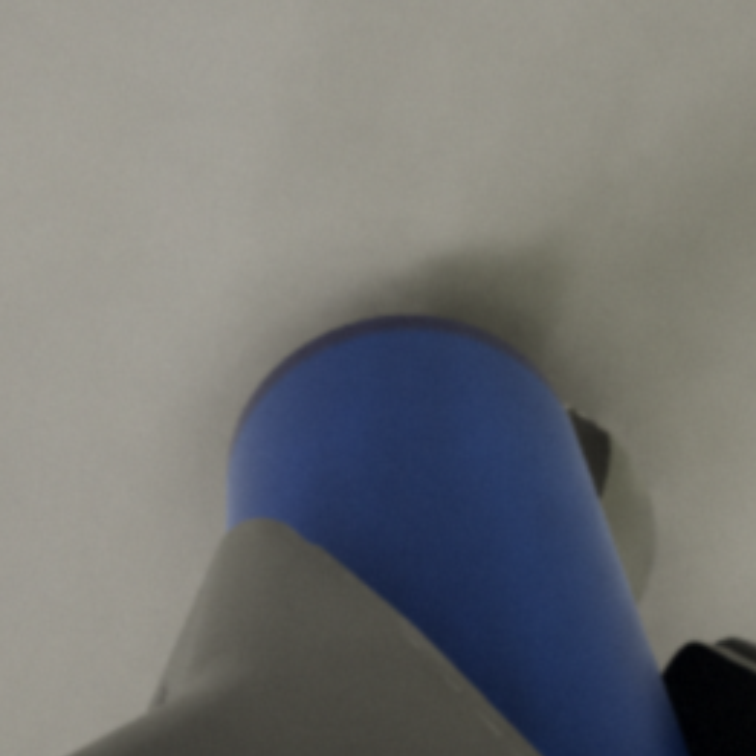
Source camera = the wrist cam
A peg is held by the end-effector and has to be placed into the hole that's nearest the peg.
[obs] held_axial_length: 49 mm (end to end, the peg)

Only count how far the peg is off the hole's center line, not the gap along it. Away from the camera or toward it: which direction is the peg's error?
Toward the camera.

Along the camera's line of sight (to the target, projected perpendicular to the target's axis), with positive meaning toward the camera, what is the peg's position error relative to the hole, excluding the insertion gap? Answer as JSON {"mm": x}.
{"mm": 9.5}

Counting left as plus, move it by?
-3.3 mm

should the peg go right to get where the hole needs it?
yes

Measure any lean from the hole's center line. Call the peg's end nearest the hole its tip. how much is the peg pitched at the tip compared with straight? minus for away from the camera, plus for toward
+4.4°

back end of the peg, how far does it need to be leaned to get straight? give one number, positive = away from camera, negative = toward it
-4.4°

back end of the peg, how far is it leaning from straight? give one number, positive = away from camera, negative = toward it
+4.4°

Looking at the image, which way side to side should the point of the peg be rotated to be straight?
Left

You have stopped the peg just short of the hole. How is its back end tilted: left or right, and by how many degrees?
Left, 1.9°
